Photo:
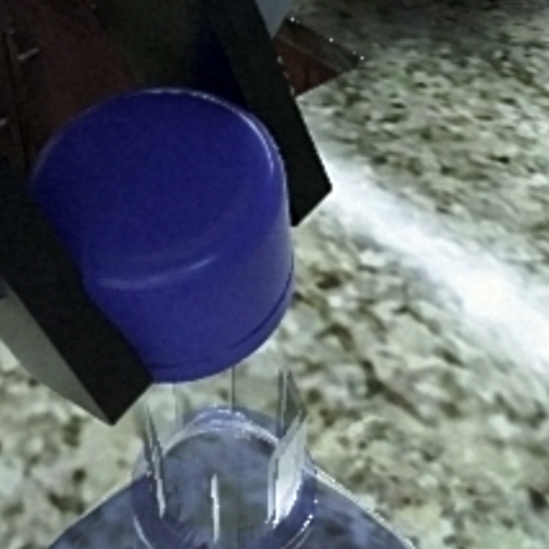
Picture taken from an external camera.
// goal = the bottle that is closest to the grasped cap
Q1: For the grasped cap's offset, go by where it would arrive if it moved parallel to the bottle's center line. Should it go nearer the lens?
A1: Yes
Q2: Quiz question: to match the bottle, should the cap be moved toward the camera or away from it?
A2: Toward it
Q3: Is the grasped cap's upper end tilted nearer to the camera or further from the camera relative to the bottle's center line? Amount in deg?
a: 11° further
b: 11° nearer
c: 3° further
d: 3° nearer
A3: b
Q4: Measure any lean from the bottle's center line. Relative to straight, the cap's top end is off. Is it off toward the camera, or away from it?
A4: toward
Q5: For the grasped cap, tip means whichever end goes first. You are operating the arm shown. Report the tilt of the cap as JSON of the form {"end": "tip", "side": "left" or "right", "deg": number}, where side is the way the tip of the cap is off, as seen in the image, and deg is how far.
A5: {"end": "tip", "side": "right", "deg": 6}
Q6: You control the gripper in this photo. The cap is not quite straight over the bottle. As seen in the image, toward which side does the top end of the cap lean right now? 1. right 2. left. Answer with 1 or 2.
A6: 2
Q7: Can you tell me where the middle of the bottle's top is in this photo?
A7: (222, 406)
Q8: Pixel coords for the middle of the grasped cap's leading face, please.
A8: (175, 277)
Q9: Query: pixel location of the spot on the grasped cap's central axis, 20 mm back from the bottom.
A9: (150, 184)
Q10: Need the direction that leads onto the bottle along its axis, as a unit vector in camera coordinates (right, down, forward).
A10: [-0.03, 0.55, 0.83]
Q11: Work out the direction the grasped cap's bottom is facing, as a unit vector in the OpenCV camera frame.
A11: [0.06, 0.38, 0.92]
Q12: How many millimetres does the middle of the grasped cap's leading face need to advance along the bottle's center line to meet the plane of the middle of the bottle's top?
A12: 26.0 mm
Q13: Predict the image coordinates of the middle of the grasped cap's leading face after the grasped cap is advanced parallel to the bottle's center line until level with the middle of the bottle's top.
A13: (184, 396)
